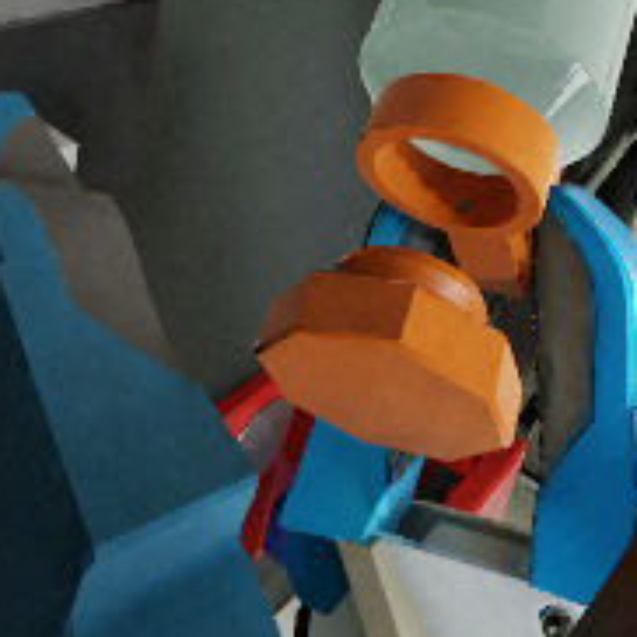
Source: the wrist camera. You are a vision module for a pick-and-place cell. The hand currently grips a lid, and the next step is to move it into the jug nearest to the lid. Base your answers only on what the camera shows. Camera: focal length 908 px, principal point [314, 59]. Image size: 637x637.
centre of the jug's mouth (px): [445, 185]
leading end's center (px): [411, 286]
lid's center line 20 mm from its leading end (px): [382, 384]
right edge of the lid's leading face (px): [485, 312]
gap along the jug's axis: 24 mm
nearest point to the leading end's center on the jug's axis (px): [408, 289]
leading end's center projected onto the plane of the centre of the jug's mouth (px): [449, 181]
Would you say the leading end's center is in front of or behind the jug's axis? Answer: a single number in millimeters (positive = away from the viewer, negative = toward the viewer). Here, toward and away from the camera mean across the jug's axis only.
-2
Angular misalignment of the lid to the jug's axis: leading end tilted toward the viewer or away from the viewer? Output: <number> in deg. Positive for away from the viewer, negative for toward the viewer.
+5.0
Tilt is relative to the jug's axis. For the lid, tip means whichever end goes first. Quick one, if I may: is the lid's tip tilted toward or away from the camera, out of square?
Away
